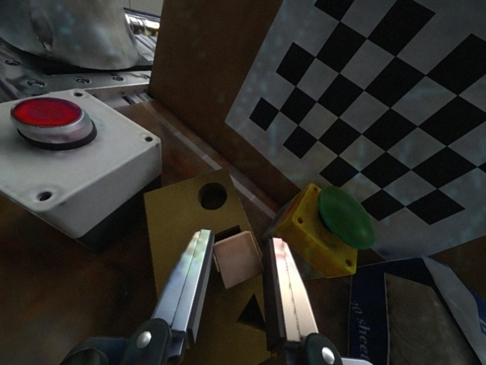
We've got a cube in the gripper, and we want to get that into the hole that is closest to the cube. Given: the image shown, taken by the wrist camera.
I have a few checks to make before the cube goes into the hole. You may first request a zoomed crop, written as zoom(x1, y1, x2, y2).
zoom(180, 210, 280, 310)
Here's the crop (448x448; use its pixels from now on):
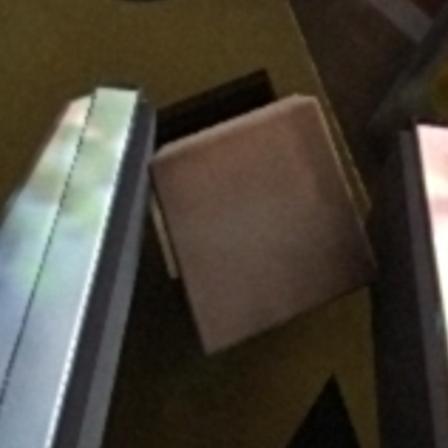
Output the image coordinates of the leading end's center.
x=254, y=193
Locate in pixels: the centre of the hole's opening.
x=221, y=167
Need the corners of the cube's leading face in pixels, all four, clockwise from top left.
x=160, y=146, x=297, y=93, x=349, y=240, x=206, y=302
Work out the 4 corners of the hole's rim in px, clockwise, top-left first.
x=126, y=121, x=265, y=67, x=320, y=214, x=171, y=280
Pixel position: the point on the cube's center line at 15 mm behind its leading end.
x=260, y=213
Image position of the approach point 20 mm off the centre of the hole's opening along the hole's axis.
x=211, y=157
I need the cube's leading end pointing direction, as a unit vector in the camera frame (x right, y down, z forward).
[-0.09, 0.28, 0.96]
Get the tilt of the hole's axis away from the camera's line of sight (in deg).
4 degrees
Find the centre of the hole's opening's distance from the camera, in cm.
10.7 cm
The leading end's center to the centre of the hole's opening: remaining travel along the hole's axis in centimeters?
Can't tell exactly when looking along the axis: probably 0 to 1.2 cm. A look from the side would help.
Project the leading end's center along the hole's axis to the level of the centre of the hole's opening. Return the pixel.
x=254, y=194
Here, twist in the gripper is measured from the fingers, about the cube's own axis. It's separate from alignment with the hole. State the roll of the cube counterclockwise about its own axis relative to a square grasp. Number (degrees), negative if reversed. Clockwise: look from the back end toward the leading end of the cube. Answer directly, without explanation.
+26
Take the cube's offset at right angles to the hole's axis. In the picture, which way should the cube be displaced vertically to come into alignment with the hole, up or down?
Up
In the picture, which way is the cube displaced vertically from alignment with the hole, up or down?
Down
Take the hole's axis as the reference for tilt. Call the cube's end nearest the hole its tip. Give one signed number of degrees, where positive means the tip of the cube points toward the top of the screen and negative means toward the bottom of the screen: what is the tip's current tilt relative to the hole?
9
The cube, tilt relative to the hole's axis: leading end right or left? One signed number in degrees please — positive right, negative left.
-4
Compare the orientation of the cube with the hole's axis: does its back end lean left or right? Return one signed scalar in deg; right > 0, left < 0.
+4
